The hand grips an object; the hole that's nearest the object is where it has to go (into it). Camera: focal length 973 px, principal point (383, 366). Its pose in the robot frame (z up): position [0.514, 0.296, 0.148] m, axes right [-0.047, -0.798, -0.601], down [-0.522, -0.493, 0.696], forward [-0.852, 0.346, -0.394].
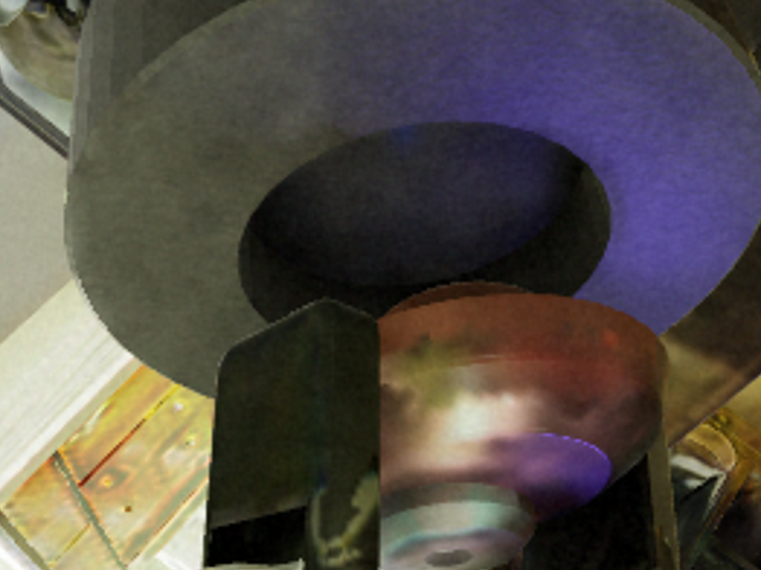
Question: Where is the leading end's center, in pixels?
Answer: (461, 331)
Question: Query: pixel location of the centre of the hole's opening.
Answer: (425, 259)
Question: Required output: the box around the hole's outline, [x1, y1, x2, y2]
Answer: [238, 122, 611, 360]
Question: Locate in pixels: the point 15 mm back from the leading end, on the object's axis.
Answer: (477, 434)
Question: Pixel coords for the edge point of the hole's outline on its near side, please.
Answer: (399, 126)
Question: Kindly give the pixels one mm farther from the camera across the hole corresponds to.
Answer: 4.3
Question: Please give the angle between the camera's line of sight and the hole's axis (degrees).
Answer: 53
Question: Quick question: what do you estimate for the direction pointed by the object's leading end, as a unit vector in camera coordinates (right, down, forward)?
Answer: [-0.09, -0.85, 0.52]
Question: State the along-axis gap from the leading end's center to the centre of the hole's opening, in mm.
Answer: 14.6
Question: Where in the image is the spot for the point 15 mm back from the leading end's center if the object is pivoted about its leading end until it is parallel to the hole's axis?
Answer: (479, 433)
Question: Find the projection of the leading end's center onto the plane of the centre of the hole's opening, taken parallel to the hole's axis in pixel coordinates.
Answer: (444, 243)
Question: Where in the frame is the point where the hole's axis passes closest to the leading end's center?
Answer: (440, 346)
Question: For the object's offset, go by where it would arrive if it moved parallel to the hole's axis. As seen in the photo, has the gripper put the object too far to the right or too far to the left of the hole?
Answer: It has put it too far to the right.
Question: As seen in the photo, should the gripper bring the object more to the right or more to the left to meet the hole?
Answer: It should bring it more to the left.
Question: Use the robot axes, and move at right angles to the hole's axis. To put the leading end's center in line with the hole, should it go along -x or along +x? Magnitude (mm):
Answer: 3.1 mm -x
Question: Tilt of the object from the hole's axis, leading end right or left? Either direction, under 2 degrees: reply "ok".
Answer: ok
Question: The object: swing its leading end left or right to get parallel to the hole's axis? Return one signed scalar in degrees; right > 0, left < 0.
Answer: -1
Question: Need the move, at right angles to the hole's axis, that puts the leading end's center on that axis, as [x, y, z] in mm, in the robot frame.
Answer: [-3.1, 2.0, 1.9]
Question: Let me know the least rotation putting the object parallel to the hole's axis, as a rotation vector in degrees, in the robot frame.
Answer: [1, 0, 0]
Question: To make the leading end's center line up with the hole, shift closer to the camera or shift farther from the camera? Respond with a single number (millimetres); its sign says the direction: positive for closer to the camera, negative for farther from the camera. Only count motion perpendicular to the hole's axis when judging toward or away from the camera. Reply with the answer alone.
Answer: -2.8
